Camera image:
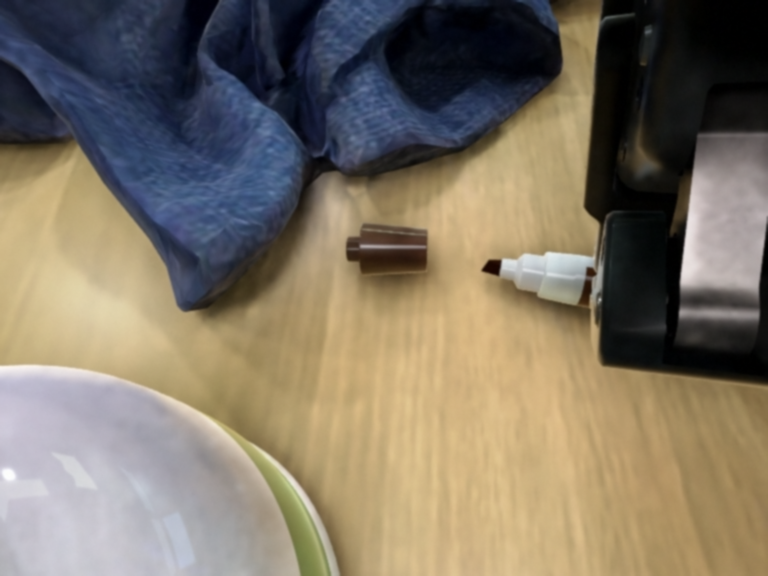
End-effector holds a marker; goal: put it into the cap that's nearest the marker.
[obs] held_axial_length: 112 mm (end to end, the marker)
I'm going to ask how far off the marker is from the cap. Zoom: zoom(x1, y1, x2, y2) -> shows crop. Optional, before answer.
zoom(400, 170, 590, 360)
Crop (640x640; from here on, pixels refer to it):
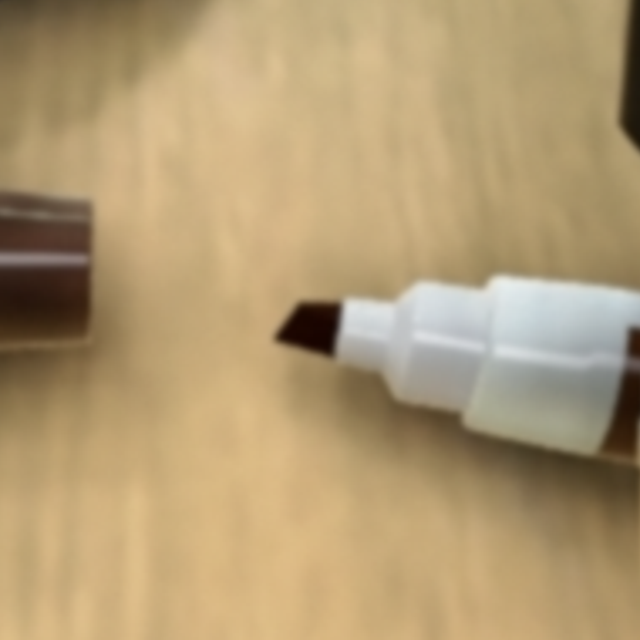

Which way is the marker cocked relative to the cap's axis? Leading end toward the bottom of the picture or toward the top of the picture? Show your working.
Leading end at [276, 324]
30 mm back along its center line: [572, 371]
If it were straight, that would be at [569, 330]
The difference has a component of 40.4 px toward the bottom of the picture
At about 9.76 px/mm, that's 40.4 / 9.76 = 4.1 mm
Its tail end leans asin(4.1 / 30) = 8° that way, so its leading end points toward the top of the picture
Final answer: Up

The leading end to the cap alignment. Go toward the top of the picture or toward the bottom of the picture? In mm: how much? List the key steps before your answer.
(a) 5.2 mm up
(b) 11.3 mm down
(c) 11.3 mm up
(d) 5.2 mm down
Leading end at [276, 324], cap at [91, 270]
Gap along the axis ≈ 19.5 mm
Pushed straight in, it lands at [90, 320]
Its miss has a component of 49.1 px toward the bottom of the picture
Scale that way ≈ 9.46 px/mm
Offset = 49.1 / 9.46 = 5.2 mm
Final answer: a

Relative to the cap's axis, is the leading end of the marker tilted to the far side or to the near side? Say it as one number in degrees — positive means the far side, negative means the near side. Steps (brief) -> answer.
If it were straight, the marker would be seen about 96° from end-on
It's seen about 89° from end-on
Its tail end leans 96 - 89 = 7° to the near side, so its leading end points to the far side
Final answer: 7

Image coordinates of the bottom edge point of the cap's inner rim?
[89, 337]

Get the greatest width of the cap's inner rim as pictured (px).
132 px

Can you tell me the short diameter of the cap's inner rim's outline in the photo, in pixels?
1 px

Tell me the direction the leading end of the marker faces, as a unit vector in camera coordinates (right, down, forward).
[-0.97, -0.17, 0.19]

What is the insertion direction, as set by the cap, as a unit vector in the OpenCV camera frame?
[-1.00, -0.03, 0.09]
